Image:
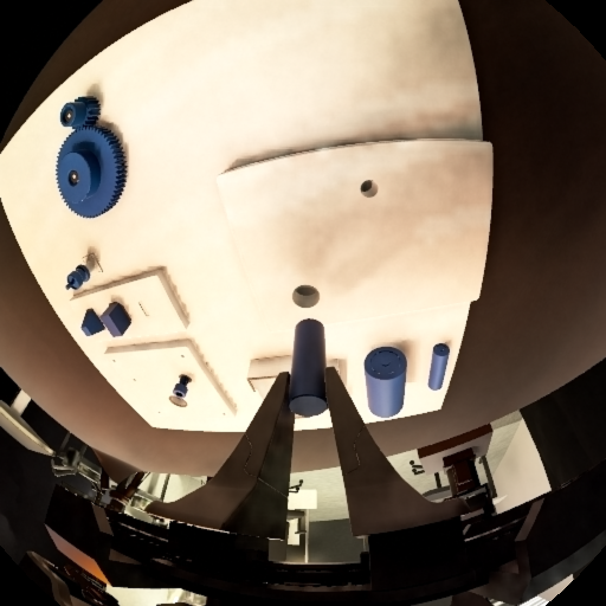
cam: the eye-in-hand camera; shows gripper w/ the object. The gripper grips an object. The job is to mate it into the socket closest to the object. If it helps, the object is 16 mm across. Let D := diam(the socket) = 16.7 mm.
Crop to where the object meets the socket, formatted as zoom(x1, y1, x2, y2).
zoom(210, 220, 420, 430)
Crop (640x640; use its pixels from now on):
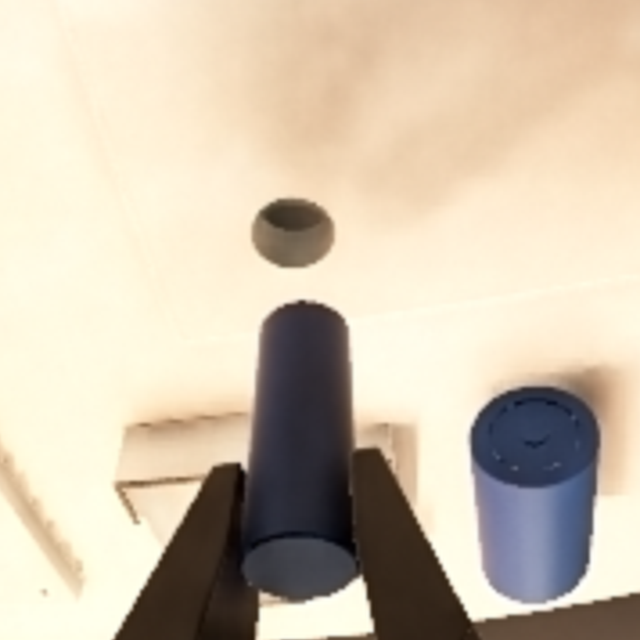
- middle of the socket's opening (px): (293, 234)
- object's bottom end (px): (304, 335)
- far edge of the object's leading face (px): (303, 369)
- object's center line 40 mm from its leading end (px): (300, 517)
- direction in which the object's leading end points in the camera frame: [0.03, -0.55, 0.83]
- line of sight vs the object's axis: 39°
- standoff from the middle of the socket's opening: 26.2 mm
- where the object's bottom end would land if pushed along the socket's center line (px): (305, 248)
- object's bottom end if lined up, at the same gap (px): (290, 319)
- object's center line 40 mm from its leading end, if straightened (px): (303, 523)
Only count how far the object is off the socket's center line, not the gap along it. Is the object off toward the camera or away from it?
away
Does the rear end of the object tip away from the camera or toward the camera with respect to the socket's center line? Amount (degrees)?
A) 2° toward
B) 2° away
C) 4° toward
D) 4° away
A
